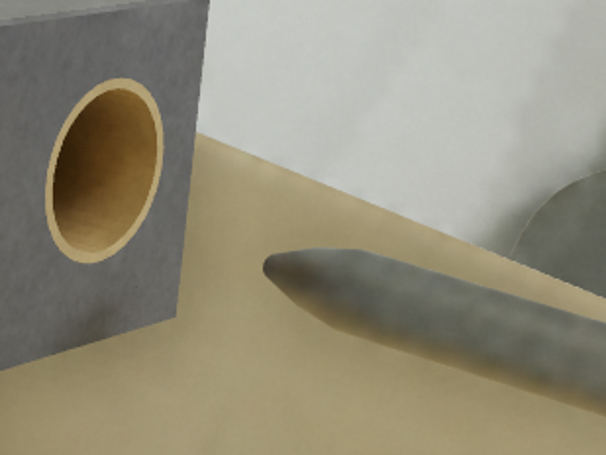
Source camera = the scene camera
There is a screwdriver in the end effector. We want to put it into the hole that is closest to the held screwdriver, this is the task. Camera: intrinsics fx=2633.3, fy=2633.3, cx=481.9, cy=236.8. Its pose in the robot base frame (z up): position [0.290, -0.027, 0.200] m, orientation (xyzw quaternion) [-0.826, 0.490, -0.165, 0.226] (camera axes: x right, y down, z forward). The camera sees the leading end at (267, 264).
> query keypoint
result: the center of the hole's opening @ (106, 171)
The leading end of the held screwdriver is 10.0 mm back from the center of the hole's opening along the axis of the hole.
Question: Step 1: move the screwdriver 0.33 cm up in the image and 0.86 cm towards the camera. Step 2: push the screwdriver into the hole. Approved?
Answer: Yes. It's already straight, so go ahead.
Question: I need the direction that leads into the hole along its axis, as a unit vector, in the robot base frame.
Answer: [0.00, 0.95, -0.30]
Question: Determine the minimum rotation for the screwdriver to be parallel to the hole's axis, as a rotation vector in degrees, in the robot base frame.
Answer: [0, 0, 0]
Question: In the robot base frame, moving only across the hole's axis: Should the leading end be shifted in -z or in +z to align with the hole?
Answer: +z
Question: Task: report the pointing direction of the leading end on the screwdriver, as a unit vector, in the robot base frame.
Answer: [0.01, 0.95, -0.30]
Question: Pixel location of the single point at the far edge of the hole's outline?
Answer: (152, 185)
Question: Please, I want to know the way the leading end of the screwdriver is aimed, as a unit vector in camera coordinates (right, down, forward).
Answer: [-0.86, -0.24, 0.46]
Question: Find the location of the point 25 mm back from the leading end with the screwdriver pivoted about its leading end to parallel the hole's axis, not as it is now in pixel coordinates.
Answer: (565, 353)
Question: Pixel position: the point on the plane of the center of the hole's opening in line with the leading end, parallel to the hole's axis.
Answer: (157, 232)
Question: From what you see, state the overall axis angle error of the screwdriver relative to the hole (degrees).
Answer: 0 degrees
